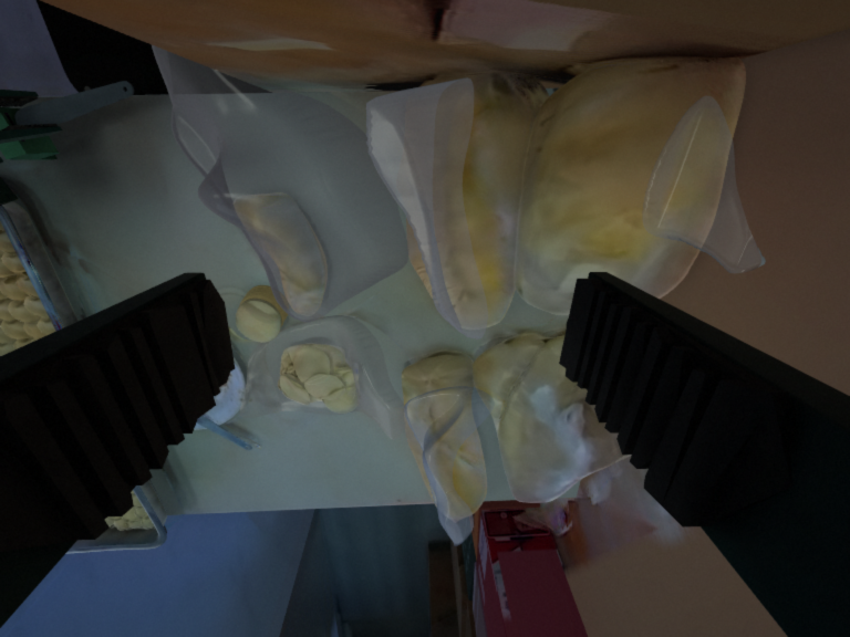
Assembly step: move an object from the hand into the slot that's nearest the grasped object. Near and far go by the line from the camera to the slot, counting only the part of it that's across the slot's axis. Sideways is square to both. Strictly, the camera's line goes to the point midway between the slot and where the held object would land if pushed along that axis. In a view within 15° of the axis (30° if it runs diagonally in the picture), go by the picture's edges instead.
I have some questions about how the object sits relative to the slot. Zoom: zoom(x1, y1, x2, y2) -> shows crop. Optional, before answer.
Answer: zoom(0, 50, 120, 170)
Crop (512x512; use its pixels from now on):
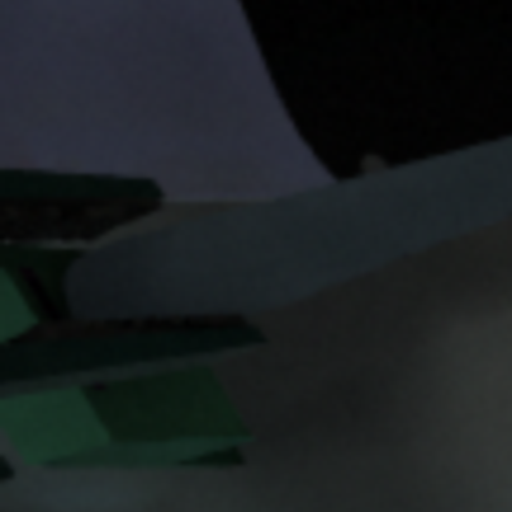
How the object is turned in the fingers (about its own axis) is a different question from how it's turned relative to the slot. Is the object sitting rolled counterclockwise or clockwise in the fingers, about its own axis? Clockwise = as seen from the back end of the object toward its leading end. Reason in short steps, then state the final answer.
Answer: Across its leading end, its midline runs from (65, 294) to (91, 337)
Square in the fingers, that would run from (62, 294) to (93, 337)
So it's rolled about 7° clockwise
Answer: Clockwise
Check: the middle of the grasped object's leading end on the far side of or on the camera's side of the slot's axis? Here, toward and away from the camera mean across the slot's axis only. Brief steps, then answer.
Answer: Leading end at (78, 316), slot at (63, 329)
Gap along the axis ≈ 0.7 mm
Pushed straight in, it lands at (76, 317)
Its miss has a component of 20.1 px away from the camera
Scale that way ≈ 3.75 px/mm
Offset = 20.1 / 3.75 = 5.4 mm
Answer: Far side
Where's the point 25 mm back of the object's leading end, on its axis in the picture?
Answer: (144, 294)
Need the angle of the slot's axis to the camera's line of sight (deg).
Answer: 36
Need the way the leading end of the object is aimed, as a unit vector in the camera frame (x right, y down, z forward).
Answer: [-0.97, 0.10, 0.22]
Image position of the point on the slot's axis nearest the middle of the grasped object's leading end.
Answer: (65, 329)
